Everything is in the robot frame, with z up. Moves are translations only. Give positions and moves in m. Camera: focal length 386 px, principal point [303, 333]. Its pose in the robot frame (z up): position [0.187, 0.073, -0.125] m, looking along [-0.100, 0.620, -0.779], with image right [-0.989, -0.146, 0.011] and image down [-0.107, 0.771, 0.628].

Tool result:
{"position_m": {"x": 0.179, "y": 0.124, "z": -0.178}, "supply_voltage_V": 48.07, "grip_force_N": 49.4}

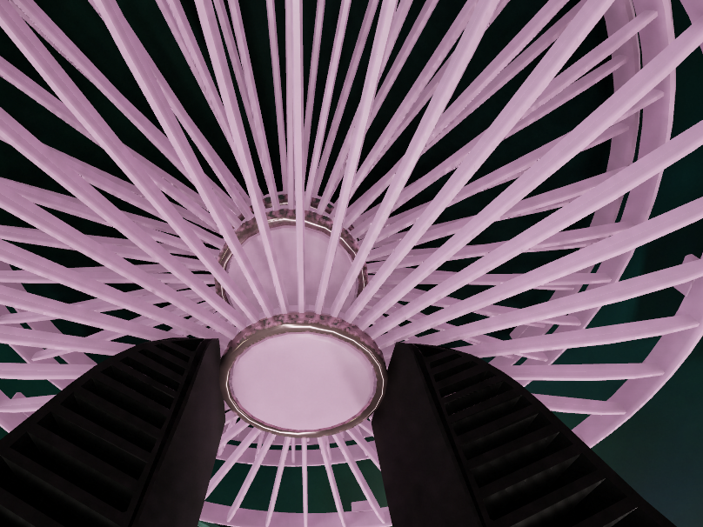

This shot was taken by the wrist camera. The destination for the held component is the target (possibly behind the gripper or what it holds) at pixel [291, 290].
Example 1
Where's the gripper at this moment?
{"x": 0.179, "y": 0.124, "z": -0.178}
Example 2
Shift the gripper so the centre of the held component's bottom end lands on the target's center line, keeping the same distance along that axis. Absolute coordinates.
{"x": 0.183, "y": 0.114, "z": -0.178}
